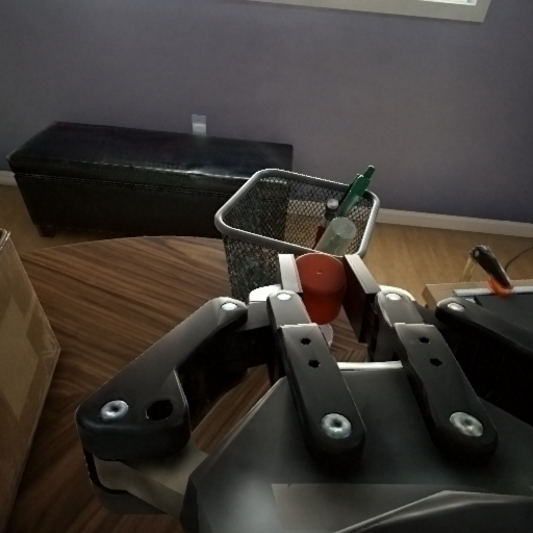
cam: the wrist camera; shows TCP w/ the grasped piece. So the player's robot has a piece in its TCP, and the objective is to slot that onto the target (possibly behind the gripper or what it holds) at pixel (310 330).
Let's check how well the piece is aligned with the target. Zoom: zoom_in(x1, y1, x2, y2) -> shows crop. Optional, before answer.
zoom_in(230, 220, 390, 380)
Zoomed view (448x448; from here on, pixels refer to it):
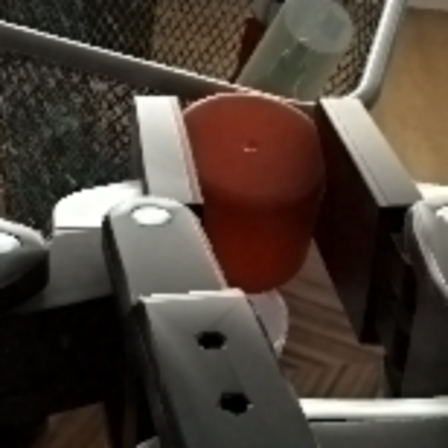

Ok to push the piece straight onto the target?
Not yet. Tilt the piece's top 6 degrees away from the viewer, pivoting on its bottom. Shift the piece 2 mm to the right. Then guide it straight on.

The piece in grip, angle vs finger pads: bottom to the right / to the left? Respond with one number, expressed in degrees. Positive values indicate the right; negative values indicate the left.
-1

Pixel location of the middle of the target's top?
(224, 310)

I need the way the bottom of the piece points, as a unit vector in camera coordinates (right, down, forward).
[-0.04, 0.70, 0.71]

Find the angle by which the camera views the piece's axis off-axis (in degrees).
40

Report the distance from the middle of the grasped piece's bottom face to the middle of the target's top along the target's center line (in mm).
19

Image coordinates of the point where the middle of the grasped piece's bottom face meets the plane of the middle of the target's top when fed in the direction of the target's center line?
(214, 307)

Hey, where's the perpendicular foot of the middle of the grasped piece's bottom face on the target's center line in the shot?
(242, 235)
